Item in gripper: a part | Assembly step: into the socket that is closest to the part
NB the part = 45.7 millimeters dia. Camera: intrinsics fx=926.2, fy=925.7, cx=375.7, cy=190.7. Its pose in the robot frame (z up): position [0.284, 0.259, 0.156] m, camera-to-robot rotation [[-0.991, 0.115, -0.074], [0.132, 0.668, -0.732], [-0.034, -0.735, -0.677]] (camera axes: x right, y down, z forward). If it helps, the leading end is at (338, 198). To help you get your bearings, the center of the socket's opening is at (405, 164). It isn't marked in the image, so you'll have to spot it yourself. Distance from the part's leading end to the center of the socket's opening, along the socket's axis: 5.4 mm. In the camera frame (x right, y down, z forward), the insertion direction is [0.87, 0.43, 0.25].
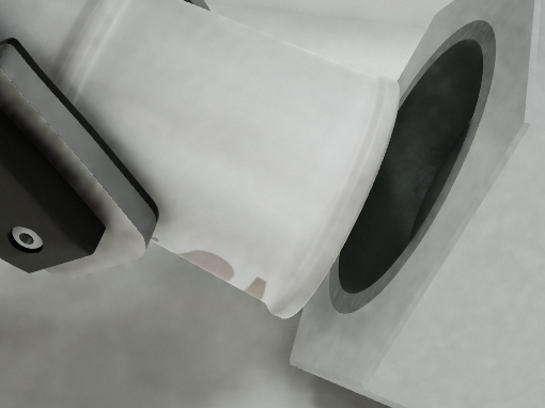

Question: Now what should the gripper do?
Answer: Swing the part's back end 3 degrees toward the camera, pivoting on its leading end. Shift the part 10.1 mm up in the image and 9.8 mm toward the camera. Then guide it straight in.
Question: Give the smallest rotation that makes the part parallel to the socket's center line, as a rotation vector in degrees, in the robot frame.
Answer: [-1, -2, 1]
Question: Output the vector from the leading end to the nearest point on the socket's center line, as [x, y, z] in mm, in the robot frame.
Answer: [-6.8, 2.5, 12.1]
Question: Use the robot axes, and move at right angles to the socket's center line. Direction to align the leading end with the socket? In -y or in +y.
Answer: +y
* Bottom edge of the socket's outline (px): (343, 290)
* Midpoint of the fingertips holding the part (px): (160, 161)
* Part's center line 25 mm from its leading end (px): (206, 136)
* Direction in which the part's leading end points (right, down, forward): [0.88, 0.42, 0.20]
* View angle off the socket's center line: 74 degrees
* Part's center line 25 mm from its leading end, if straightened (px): (207, 135)
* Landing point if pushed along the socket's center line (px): (365, 211)
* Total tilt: 3 degrees
